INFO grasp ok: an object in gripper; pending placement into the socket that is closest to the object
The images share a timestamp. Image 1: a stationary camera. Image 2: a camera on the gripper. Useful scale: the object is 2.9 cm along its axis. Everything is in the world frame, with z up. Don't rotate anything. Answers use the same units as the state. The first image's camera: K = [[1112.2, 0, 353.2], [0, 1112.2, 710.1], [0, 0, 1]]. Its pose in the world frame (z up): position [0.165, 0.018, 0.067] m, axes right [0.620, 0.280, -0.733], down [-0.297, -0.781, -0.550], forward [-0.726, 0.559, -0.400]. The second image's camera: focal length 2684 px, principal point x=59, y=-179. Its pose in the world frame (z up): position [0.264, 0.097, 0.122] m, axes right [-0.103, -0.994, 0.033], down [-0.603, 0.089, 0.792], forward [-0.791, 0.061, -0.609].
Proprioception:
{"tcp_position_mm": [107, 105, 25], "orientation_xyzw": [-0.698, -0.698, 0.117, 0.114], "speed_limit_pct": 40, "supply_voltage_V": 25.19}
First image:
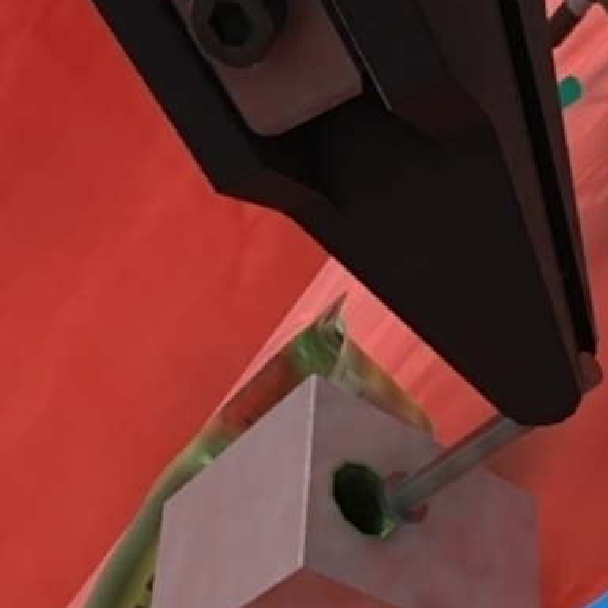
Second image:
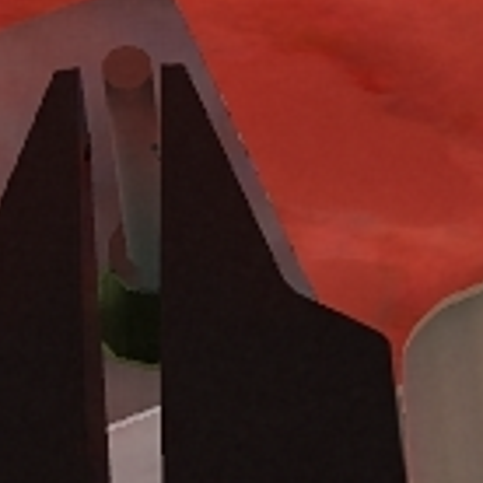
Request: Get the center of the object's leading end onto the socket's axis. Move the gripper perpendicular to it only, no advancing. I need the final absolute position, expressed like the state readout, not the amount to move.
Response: [107, 105, 27]
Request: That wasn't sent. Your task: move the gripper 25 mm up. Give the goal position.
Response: [107, 105, 50]
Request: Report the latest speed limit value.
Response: 40%
